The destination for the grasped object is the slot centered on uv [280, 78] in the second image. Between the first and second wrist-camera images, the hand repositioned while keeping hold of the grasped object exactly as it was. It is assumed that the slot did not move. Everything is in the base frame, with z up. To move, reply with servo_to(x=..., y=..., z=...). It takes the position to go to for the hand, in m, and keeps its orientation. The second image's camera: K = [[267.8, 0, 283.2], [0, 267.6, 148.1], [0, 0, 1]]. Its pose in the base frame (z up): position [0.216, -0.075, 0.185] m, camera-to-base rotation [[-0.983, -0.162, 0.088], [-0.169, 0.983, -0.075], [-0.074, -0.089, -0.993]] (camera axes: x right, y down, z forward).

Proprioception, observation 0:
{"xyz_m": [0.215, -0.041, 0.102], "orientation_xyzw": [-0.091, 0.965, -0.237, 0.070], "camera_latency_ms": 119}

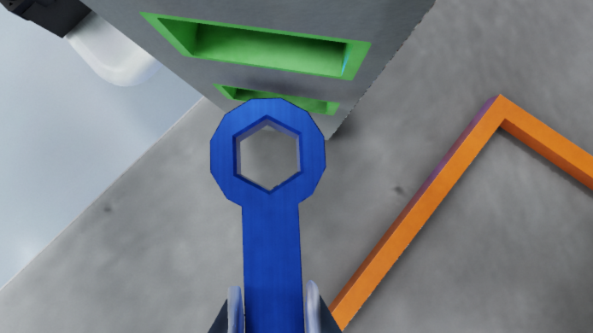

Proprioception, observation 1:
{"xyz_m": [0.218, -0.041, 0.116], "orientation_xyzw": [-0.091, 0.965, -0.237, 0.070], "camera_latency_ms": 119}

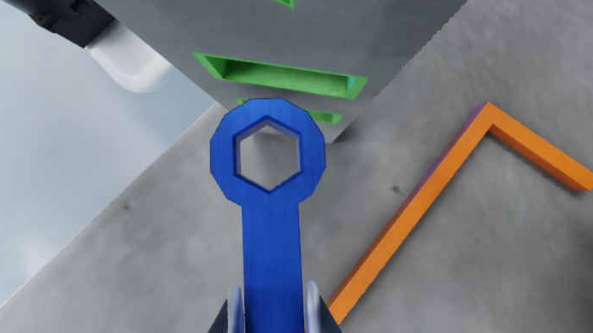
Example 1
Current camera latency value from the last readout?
119 ms

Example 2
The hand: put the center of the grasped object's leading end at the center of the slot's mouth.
servo_to(x=0.214, y=-0.046, z=0.123)

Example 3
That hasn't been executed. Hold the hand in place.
servo_to(x=0.218, y=-0.041, z=0.116)
